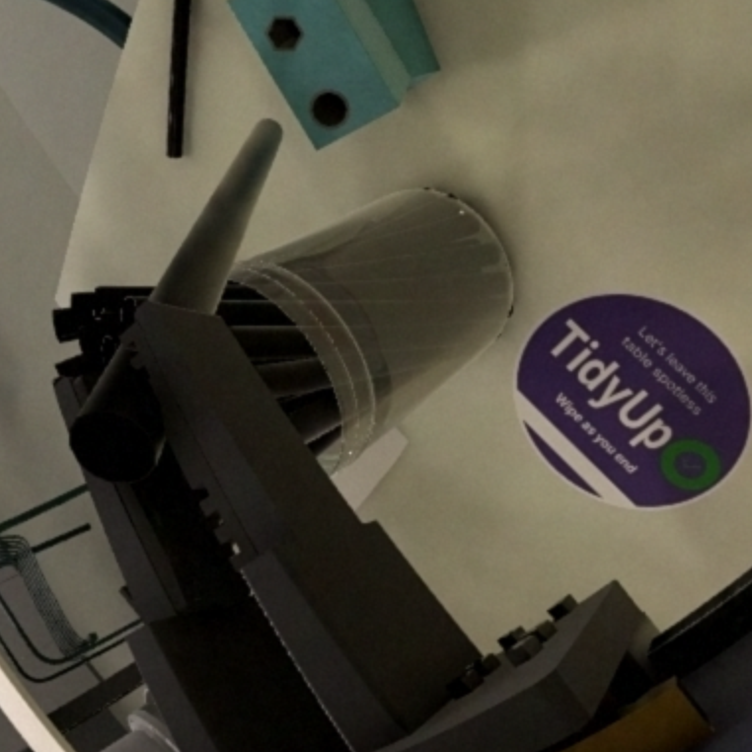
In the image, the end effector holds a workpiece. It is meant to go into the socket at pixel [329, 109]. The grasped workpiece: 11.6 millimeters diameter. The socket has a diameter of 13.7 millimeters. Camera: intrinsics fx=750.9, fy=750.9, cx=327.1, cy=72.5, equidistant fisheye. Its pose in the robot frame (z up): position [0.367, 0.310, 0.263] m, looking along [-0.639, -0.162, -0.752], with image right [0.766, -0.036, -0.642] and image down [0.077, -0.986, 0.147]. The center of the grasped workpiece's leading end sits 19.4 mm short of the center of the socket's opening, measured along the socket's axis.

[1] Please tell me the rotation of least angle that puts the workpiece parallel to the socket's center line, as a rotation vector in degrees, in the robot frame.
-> [4, -10, -3]
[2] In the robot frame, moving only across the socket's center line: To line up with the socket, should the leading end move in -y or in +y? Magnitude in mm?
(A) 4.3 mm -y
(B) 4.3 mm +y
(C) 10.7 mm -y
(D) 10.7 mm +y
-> B
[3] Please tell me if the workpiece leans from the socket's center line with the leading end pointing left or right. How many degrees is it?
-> 9.8 degrees left
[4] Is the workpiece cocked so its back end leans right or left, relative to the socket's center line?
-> Right
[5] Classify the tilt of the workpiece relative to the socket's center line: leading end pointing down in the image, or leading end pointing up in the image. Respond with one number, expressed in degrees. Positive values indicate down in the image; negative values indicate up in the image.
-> +5.4
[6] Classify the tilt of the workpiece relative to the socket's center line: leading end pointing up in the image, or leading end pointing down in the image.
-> Down
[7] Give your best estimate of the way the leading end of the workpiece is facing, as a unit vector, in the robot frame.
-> [-0.63, -0.04, -0.78]
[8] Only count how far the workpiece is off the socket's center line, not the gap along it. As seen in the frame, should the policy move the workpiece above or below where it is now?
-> Above
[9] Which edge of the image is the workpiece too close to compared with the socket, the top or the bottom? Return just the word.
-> bottom
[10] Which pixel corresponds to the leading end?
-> x=267, y=133
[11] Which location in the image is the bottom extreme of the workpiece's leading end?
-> x=267, y=148
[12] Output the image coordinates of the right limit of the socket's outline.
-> x=346, y=110
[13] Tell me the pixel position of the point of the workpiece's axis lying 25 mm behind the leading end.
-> x=260, y=148
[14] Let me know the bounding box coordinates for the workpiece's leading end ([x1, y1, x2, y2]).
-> [252, 118, 282, 148]
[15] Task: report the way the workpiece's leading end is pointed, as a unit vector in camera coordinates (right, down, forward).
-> [0.02, -0.12, 0.99]
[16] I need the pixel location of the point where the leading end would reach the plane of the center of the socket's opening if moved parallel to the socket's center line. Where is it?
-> x=280, y=119
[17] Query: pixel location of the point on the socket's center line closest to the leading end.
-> x=319, y=123
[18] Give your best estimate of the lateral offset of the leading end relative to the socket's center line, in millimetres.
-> 20.3
